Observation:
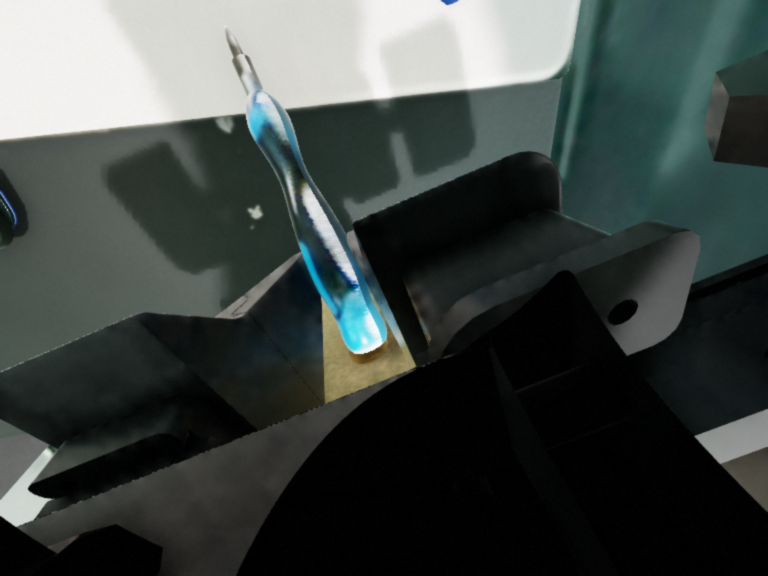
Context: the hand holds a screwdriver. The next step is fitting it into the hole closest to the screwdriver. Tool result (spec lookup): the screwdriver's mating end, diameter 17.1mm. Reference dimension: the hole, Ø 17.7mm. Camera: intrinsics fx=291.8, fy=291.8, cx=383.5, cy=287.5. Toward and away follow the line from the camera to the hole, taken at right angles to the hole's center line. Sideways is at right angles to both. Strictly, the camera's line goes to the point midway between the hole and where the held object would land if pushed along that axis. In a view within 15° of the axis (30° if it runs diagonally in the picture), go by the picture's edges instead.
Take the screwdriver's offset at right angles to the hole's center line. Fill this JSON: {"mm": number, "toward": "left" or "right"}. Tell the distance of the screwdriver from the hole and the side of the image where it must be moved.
{"mm": 1.3, "toward": "left"}
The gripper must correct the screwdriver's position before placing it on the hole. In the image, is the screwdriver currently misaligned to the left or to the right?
To the right
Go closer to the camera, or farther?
Farther.
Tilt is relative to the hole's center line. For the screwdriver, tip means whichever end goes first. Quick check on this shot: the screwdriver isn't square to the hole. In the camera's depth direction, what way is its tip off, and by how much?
Toward the camera, 22°
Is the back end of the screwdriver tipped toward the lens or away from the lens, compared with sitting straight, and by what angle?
Away from the lens, 22°
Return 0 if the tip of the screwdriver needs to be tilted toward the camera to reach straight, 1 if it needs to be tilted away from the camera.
1
